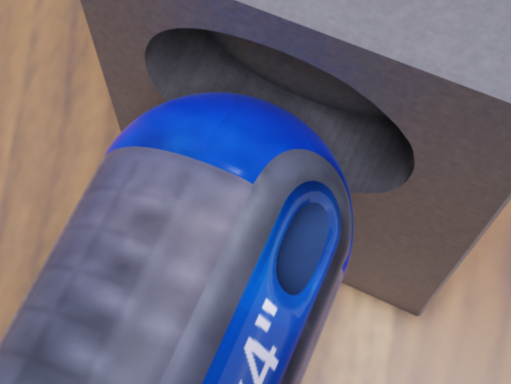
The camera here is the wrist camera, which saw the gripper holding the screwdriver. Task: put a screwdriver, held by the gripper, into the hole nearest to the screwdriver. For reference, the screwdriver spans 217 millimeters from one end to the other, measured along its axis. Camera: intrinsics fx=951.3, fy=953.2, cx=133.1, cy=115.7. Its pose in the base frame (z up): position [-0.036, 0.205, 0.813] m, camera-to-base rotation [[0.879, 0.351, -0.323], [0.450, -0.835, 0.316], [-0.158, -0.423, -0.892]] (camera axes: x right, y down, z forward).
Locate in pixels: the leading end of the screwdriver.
(267, 123)

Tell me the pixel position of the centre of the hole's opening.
(273, 117)

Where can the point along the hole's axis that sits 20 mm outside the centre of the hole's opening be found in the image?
(208, 251)

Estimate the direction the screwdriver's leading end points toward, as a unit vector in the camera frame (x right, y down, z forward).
[0.45, -0.79, 0.42]

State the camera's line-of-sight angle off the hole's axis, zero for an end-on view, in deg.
68

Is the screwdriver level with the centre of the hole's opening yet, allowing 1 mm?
Yes

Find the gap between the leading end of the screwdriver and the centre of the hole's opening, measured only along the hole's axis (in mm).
0

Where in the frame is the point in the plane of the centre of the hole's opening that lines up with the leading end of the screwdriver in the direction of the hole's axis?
(268, 120)

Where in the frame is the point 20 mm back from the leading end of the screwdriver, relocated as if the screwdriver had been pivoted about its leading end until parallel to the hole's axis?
(203, 256)

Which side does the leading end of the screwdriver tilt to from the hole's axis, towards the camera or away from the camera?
Away

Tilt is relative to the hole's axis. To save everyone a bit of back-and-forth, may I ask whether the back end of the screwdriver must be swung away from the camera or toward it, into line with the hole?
Away

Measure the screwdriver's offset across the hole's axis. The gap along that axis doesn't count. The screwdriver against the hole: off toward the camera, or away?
away

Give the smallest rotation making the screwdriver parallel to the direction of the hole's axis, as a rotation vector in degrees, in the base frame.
[7, 0, -1]

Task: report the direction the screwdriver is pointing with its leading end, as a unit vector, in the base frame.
[-0.02, 0.99, -0.12]

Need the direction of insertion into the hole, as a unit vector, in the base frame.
[0.00, 1.00, 0.00]

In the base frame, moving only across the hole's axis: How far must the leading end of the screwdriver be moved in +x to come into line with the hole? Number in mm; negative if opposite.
+1
